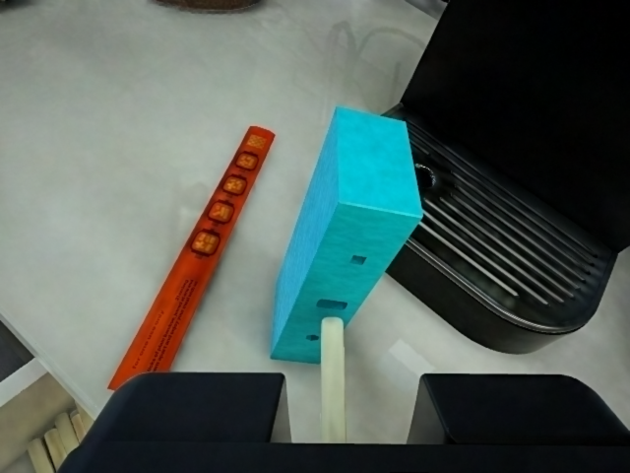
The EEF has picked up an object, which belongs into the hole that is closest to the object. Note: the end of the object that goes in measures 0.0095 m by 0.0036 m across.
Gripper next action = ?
Twist the object 14° clockwise, as seen from its back end. Then guide it straight in.
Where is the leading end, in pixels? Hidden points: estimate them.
(332, 318)
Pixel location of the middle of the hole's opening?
(331, 304)
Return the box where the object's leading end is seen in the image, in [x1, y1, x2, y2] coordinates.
[321, 316, 342, 319]
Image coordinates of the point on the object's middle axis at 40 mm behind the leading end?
(333, 416)
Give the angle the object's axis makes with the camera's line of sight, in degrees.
64°
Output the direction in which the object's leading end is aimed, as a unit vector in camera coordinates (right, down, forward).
[0.01, -0.80, 0.59]
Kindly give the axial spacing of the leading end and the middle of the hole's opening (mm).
7 mm
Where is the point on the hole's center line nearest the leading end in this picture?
(331, 318)
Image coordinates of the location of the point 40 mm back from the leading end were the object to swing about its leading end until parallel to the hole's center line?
(333, 415)
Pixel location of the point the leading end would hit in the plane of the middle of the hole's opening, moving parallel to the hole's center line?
(332, 304)
